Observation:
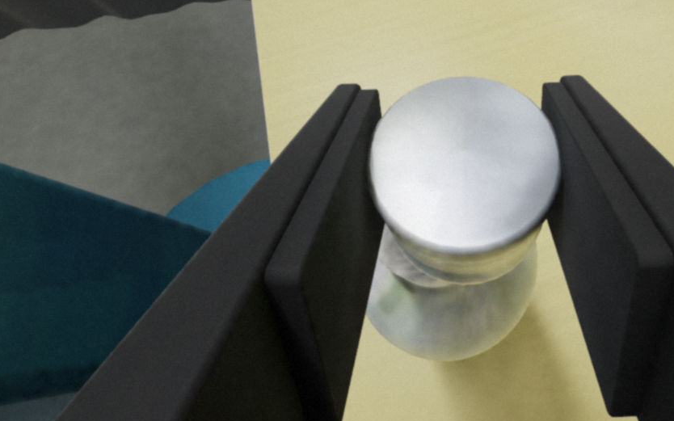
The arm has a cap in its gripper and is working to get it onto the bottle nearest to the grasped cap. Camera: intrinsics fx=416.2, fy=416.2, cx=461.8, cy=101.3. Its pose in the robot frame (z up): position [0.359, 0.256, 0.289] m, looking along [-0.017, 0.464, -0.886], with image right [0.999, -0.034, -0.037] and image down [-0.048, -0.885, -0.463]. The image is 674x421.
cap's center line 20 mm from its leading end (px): [463, 157]
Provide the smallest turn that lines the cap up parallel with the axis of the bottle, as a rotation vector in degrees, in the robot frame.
[6, -1, 0]
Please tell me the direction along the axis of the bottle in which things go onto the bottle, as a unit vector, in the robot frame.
[0.00, 0.00, -1.00]
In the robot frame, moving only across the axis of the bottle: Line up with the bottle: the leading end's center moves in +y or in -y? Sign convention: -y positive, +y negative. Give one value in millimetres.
-2
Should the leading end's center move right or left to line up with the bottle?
left
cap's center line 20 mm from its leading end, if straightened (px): [460, 170]
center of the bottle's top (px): [425, 215]
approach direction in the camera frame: [0.04, 0.46, 0.89]
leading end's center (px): [465, 203]
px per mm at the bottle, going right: 4.4
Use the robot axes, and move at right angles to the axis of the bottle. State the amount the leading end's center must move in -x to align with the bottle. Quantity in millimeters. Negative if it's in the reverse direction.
9
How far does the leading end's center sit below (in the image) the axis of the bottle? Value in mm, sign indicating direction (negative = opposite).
1
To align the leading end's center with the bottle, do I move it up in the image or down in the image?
up
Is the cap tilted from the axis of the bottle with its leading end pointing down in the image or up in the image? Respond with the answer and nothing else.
down
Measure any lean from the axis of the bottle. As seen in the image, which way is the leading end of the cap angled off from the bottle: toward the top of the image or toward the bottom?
bottom
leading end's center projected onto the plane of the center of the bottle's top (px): [467, 221]
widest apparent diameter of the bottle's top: 124 px
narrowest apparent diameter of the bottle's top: 117 px
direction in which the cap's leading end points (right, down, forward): [0.02, 0.55, 0.83]
